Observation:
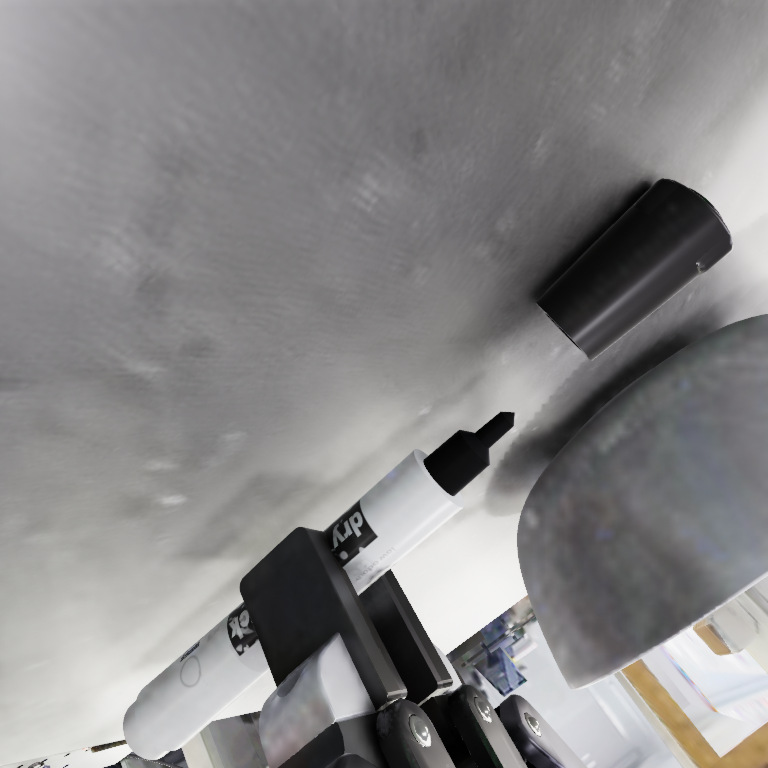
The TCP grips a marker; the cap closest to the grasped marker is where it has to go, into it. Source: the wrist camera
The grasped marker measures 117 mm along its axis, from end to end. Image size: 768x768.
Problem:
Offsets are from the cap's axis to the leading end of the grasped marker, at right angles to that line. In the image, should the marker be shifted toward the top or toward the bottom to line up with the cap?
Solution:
Toward the top
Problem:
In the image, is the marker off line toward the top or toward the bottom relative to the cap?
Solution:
Toward the bottom
